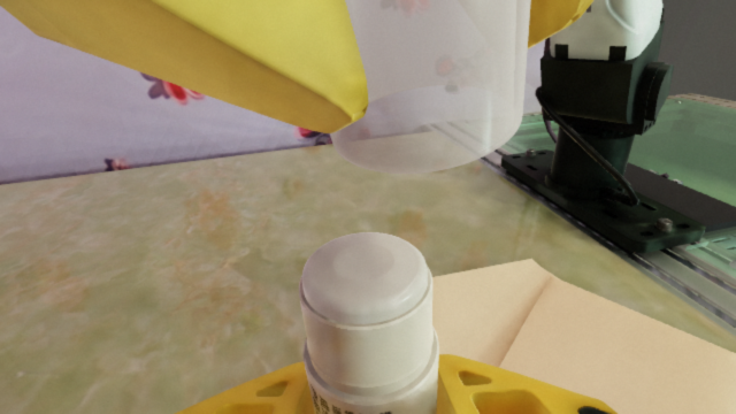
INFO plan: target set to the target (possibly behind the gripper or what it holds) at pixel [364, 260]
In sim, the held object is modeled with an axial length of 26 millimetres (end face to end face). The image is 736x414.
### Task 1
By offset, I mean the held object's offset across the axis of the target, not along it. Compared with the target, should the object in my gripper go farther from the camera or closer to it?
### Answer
It should go closer to the camera.
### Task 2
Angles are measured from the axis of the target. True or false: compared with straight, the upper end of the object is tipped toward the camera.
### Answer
True
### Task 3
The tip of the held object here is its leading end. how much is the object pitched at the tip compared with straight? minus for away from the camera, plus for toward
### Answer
-11°
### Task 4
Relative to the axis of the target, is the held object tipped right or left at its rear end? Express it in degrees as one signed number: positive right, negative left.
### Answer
-8
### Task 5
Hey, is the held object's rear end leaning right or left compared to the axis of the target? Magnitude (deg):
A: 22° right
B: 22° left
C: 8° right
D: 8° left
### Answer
D
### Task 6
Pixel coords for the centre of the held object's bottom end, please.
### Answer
(422, 121)
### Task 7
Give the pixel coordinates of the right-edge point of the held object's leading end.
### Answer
(519, 106)
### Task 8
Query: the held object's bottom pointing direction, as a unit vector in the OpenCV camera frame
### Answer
[0.19, 0.77, 0.61]
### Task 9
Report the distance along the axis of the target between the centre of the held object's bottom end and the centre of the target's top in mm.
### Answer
22.3 mm
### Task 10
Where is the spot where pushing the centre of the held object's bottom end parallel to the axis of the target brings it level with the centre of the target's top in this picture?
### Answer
(420, 255)
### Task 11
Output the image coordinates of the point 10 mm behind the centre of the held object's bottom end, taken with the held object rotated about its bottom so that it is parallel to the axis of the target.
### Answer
(424, 42)
